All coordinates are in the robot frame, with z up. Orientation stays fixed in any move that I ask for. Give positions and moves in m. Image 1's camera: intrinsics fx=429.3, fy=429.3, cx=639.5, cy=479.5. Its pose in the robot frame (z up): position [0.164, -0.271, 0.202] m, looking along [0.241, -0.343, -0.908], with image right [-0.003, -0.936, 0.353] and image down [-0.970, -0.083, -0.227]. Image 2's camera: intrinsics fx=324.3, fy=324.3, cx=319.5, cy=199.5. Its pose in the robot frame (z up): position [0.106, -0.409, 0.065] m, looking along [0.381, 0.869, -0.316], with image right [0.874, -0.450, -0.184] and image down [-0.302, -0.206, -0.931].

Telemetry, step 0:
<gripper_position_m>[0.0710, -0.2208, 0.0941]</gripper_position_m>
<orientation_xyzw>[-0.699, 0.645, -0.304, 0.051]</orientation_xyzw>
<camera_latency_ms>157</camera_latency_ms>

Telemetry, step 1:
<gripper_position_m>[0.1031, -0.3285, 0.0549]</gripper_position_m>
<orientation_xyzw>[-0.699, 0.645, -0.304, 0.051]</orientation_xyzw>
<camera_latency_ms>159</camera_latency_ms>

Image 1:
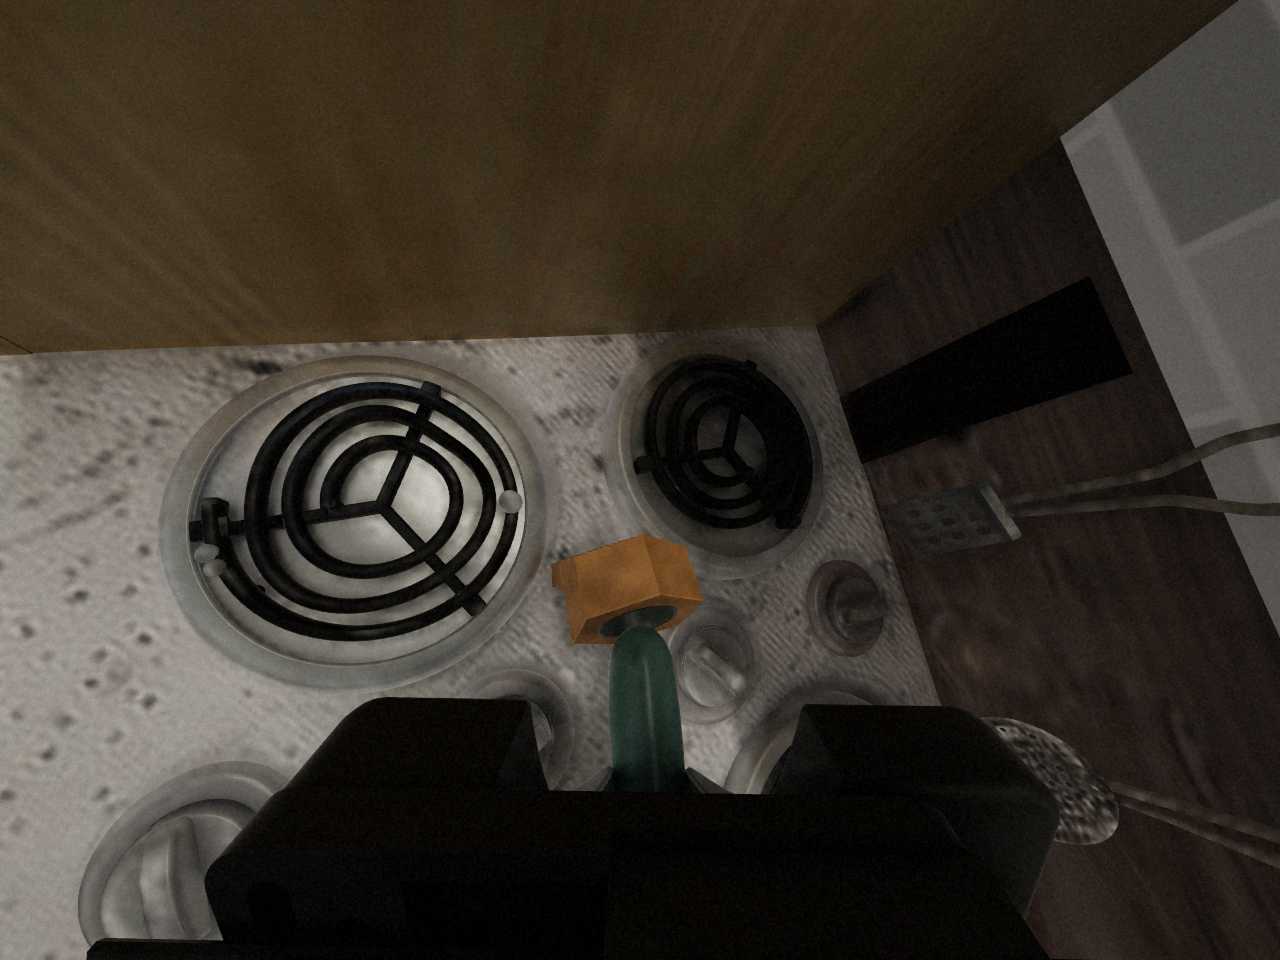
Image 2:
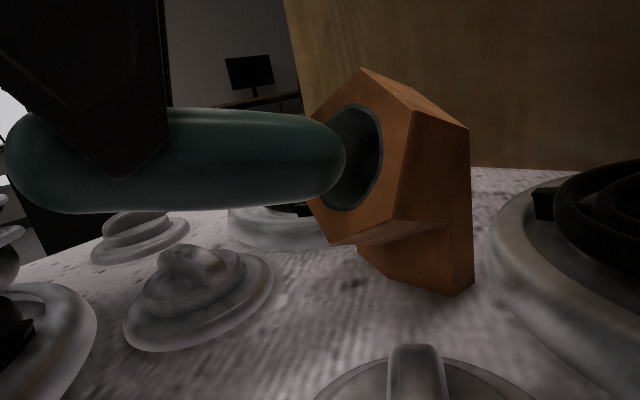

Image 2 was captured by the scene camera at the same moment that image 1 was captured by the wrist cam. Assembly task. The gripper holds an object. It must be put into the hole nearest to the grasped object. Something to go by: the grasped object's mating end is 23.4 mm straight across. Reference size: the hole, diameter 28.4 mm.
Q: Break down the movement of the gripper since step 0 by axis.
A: [0.0321, -0.1077, -0.0392]
